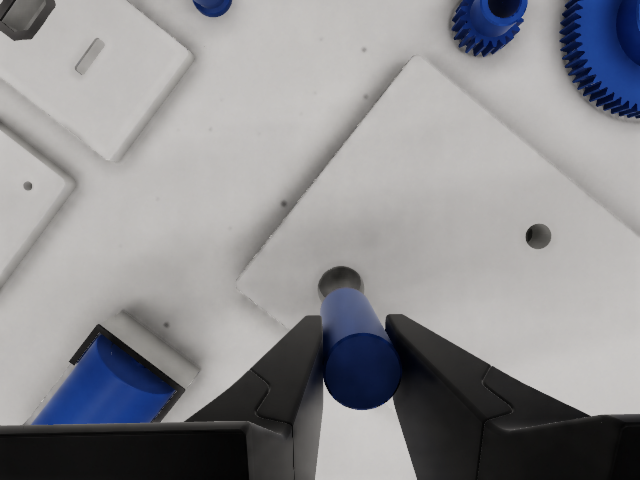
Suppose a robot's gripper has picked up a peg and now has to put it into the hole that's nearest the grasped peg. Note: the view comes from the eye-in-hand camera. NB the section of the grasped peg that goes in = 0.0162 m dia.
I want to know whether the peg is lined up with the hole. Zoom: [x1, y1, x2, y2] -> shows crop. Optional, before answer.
[260, 240, 430, 410]
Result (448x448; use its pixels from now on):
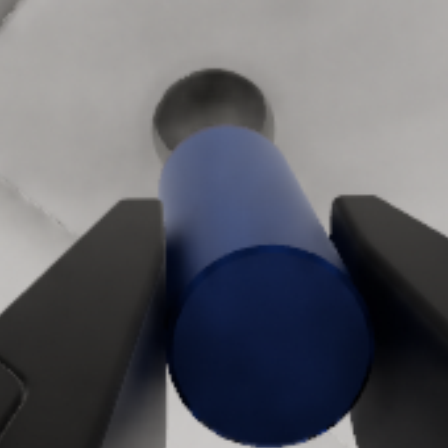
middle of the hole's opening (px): [213, 129]
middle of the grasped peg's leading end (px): [225, 190]
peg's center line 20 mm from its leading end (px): [239, 237]
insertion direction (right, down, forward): [0.01, -0.09, 1.00]
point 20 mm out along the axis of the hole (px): [220, 162]
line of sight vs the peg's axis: 14°
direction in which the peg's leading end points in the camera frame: [-0.01, -0.08, 1.00]
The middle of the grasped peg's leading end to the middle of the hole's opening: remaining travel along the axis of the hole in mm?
Hard to tell when looking along the axis: roughly 14 to 31 mm. A side view would help.
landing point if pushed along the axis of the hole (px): [217, 151]
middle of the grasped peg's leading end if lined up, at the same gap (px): [220, 165]
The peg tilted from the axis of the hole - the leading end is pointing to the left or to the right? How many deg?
left, 1°
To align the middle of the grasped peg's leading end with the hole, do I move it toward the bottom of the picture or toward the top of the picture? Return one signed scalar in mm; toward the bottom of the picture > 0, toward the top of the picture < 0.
-3.0
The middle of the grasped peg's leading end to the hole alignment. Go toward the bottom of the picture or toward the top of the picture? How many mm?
up, 3.0 mm
